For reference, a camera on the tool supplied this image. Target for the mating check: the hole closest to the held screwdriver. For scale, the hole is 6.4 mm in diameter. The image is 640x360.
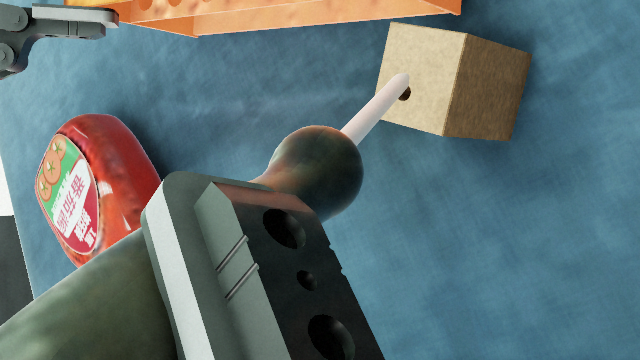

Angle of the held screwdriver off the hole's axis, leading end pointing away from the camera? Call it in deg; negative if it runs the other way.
23

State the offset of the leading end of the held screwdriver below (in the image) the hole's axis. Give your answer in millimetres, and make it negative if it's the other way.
-5.5

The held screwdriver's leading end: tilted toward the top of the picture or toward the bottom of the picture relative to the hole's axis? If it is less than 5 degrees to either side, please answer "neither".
up

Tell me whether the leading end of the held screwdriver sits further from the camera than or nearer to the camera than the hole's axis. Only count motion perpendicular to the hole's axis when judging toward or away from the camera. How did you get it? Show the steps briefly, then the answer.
Leading end at [405, 76], hole at [403, 92]
Gap along the axis ≈ 13.3 mm
Pushed straight in, it lands at [426, 80]
Its miss has a component of 20.2 px nearer to the camera
Scale that way ≈ 2.35 px/mm
Offset = 20.2 / 2.35 = 8.6 mm
=> nearer
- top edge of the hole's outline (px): [405, 83]
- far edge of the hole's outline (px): [396, 91]
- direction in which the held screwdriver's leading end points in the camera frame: [0.34, -0.38, 0.86]
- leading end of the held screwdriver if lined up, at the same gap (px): [382, 89]
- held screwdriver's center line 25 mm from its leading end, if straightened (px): [361, 68]
